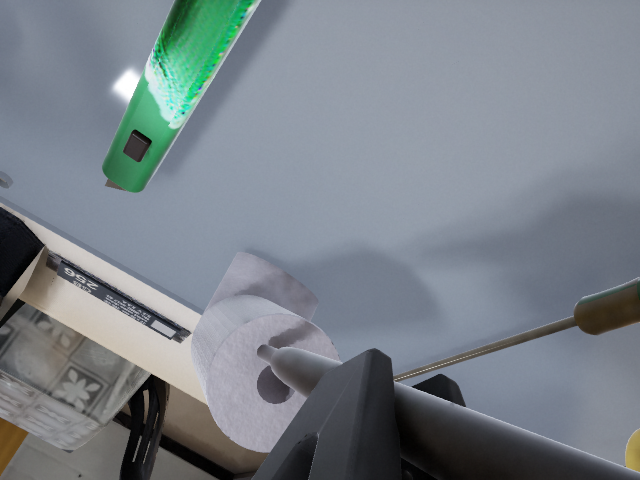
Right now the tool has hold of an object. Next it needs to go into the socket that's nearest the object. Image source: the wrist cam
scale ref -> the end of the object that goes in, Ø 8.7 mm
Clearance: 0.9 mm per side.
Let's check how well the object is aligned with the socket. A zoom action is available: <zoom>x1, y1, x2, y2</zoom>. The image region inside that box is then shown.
<zoom>160, 250, 320, 410</zoom>
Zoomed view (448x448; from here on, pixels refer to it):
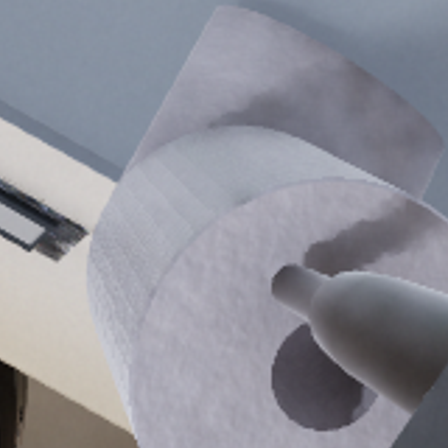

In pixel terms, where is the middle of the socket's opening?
(327, 373)

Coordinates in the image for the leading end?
(292, 286)

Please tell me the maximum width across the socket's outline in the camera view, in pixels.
116

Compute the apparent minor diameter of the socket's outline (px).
109

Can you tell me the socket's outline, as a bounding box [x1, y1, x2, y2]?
[271, 316, 383, 431]

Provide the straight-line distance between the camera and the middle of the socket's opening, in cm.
17.0 cm

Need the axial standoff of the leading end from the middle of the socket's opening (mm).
3.1

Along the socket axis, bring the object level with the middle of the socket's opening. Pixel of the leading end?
(286, 280)

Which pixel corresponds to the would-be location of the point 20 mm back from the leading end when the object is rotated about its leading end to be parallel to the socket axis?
(337, 329)

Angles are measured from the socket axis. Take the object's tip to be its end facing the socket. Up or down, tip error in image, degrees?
Down 2°

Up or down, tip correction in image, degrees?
Up 2°

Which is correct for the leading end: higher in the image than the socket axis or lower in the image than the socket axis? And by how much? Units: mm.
8.9 mm higher

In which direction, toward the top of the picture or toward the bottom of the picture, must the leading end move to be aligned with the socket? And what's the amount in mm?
8.9 mm down

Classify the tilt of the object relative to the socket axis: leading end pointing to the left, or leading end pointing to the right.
left

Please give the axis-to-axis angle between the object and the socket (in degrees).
6
